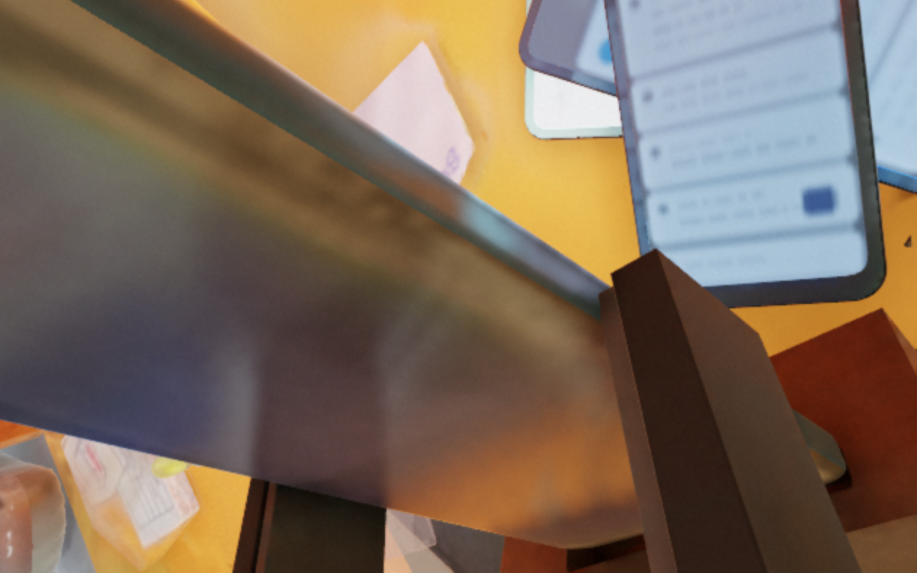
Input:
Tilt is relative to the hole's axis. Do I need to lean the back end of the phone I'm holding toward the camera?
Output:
No.
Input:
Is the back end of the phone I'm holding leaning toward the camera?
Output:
Yes.
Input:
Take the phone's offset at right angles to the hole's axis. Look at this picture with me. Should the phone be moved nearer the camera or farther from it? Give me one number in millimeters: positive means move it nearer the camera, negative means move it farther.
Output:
-5.0 mm
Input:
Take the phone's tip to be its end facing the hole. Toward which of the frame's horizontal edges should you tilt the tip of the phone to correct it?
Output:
Toward the bottom edge
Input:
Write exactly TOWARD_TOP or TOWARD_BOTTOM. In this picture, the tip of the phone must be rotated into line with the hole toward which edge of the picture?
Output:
TOWARD_BOTTOM
